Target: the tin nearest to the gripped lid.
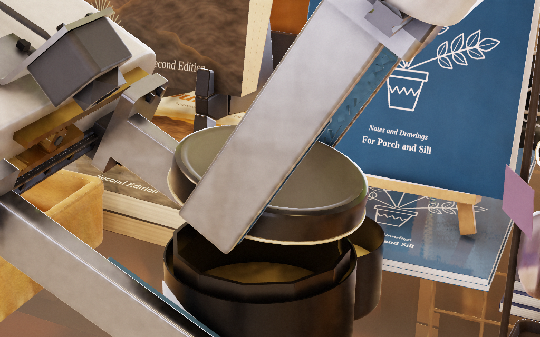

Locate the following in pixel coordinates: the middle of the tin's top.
(260, 239)

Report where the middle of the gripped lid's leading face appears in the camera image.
(267, 192)

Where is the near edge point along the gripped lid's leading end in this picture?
(265, 243)

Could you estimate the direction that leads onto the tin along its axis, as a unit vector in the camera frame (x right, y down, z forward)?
[-0.02, 0.91, 0.41]

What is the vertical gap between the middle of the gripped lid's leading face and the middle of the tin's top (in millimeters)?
12.0 mm

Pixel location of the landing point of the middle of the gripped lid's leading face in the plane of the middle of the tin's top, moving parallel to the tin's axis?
(266, 224)

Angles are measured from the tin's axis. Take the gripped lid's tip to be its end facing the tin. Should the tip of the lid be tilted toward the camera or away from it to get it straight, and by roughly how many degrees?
Toward the camera, 2°

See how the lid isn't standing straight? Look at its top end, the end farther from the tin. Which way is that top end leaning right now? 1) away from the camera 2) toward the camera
2

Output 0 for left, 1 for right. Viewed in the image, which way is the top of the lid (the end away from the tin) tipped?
1

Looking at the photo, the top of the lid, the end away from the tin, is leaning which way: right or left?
right

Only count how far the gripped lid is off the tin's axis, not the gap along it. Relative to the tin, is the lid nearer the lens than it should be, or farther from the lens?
Farther

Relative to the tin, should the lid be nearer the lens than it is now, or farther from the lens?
Nearer

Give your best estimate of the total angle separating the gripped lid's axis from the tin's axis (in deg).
10 degrees
